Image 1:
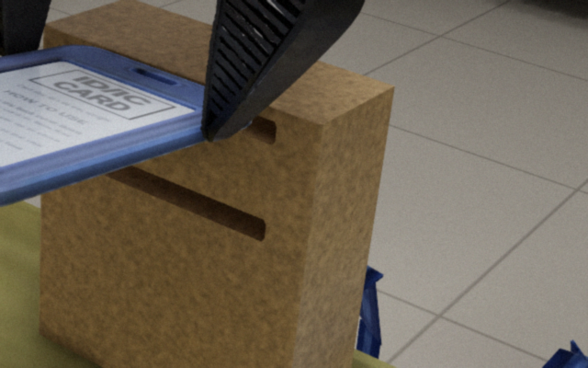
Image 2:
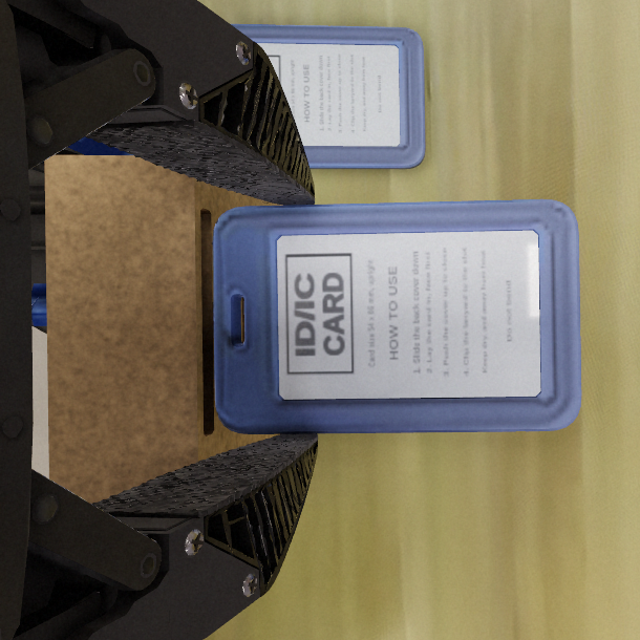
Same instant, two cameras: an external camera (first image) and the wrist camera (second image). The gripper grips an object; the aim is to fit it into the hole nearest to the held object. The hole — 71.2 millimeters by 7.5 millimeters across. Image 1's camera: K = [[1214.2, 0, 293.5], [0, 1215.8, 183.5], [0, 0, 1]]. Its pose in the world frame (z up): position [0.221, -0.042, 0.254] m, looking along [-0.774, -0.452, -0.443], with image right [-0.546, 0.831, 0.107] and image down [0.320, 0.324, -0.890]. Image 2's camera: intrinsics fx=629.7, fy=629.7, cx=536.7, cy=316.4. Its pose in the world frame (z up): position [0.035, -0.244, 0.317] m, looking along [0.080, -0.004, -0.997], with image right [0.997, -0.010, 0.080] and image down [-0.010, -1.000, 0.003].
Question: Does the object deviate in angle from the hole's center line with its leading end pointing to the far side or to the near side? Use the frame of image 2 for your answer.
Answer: far side

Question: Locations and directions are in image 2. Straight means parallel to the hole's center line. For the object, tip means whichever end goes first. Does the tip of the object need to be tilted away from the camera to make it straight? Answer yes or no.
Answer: no

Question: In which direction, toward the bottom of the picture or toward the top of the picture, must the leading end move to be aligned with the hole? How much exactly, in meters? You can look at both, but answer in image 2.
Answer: 0.000 m

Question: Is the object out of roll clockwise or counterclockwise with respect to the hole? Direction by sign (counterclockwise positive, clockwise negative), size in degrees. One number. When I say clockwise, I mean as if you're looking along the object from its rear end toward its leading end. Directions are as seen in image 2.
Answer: 0

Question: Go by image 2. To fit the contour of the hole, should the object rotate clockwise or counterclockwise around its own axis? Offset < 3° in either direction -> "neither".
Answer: neither

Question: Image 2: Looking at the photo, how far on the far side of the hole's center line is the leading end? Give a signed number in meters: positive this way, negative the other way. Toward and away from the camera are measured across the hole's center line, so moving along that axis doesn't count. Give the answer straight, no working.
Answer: -0.007
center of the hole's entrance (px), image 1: (178, 98)
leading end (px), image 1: (169, 80)
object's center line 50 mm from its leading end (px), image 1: (53, 109)
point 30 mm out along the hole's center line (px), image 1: (113, 126)
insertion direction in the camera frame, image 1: [0.54, -0.32, 0.77]
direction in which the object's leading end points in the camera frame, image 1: [0.52, -0.22, 0.82]
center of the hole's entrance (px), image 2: (207, 322)
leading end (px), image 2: (216, 320)
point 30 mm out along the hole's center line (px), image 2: (305, 321)
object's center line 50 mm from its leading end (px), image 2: (379, 318)
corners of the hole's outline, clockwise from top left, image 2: (200, 207), (211, 211), (214, 432), (203, 437)
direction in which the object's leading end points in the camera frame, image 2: [-1.00, 0.02, 0.04]
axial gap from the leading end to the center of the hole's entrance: 0.006 m
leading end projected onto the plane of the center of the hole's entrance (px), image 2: (196, 321)
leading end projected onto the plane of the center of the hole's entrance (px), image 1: (181, 76)
